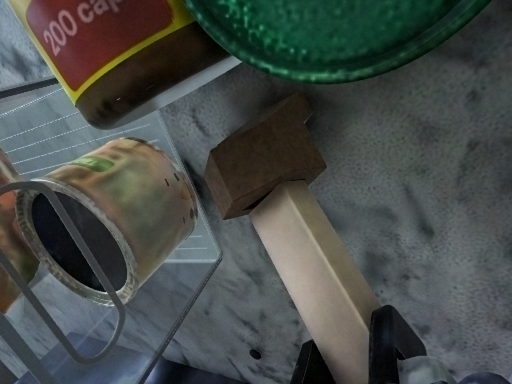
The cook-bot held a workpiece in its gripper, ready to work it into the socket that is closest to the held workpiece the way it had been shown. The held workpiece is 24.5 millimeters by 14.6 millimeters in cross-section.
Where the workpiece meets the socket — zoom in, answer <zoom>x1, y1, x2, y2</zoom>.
<zoom>140, 80, 440, 380</zoom>
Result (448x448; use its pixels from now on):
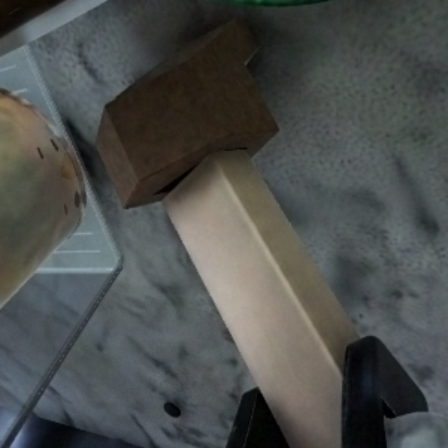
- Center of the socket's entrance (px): [200, 171]
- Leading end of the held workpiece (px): [201, 175]
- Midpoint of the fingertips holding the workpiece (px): [329, 392]
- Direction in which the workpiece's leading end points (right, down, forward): [-0.45, -0.82, 0.36]
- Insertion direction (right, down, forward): [-0.41, -0.88, 0.23]
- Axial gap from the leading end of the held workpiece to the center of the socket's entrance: 2.0 mm
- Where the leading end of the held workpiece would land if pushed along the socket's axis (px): [198, 168]
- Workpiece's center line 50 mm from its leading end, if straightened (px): [283, 344]

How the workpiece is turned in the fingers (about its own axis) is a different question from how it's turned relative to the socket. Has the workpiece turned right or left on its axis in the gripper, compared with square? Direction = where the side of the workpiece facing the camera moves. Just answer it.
Left

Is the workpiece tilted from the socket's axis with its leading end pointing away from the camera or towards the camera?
Away

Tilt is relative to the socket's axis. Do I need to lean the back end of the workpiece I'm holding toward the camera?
No.

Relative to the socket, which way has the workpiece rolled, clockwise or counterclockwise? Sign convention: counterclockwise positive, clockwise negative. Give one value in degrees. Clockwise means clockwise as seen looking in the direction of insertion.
3

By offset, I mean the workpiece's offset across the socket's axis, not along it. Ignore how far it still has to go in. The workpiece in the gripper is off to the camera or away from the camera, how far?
To the camera, 4.0 mm.

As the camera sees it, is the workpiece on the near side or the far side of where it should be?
the near side
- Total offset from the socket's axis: 4.0 mm
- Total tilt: 8°
